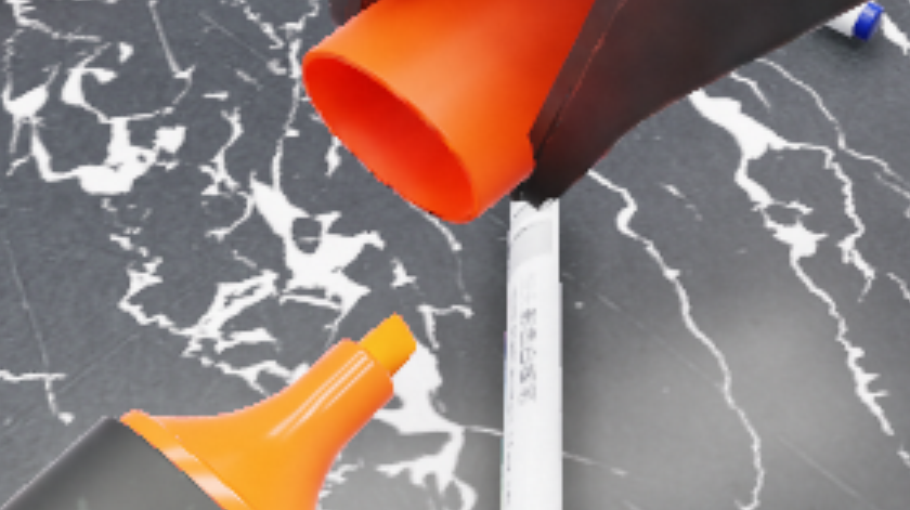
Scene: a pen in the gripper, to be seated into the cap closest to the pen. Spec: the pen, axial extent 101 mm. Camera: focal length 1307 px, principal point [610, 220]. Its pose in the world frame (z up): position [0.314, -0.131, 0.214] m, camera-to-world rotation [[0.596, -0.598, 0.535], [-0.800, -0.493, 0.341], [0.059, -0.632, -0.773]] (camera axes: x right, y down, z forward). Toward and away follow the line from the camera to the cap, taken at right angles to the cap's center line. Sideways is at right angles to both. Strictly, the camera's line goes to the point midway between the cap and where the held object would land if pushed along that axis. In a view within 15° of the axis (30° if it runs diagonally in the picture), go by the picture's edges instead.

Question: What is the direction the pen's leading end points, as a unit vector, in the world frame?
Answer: [1.00, -0.02, 0.04]

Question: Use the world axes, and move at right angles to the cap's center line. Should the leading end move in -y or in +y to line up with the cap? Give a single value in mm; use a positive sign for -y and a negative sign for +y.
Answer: -16

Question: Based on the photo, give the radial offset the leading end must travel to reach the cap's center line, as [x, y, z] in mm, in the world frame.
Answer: [0.2, 15.9, 6.2]

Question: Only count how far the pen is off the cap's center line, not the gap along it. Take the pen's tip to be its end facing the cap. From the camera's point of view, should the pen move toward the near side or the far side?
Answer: Toward the far side.

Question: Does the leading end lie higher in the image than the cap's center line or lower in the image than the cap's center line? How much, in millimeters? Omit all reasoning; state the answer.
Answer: lower, 17 mm

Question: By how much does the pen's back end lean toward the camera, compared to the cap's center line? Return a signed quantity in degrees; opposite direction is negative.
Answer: -4

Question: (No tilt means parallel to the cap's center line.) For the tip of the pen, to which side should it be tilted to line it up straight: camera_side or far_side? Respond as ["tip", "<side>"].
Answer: ["tip", "far_side"]
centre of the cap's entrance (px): [388, 138]
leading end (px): [410, 325]
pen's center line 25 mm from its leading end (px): [227, 500]
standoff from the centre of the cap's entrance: 14 mm
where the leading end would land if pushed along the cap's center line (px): [498, 246]
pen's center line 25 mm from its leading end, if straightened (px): [227, 492]
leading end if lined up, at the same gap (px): [294, 211]
